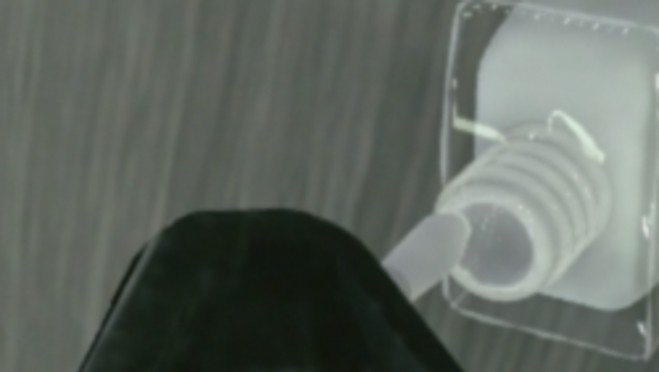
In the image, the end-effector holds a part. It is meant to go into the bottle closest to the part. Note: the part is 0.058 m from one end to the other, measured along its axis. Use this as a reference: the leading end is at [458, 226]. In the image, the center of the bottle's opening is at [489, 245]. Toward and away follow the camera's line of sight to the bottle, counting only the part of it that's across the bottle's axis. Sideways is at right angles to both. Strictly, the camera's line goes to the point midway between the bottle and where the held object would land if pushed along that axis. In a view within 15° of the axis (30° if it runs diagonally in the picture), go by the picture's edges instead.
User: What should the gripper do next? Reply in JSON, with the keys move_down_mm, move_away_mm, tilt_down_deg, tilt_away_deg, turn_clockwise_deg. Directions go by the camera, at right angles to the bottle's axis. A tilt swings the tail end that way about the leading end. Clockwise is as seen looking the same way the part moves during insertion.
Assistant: {"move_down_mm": 2.8, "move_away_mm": 4.3, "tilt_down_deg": 1, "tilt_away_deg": 1, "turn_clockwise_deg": 0}
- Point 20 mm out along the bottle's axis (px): [374, 361]
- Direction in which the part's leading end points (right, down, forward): [0.52, -0.32, 0.79]
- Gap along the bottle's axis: 7.0 mm
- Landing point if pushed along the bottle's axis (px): [496, 190]
